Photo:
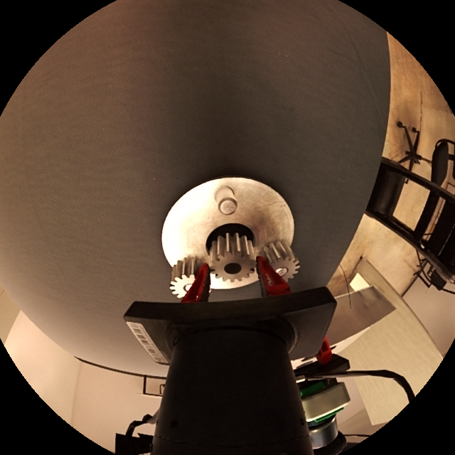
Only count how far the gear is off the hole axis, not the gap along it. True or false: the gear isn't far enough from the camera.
False
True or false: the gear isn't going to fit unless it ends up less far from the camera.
True
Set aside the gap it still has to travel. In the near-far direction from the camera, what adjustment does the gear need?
Move it nearer the camera.
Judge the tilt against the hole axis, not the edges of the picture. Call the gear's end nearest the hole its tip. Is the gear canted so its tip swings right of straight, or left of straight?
Right
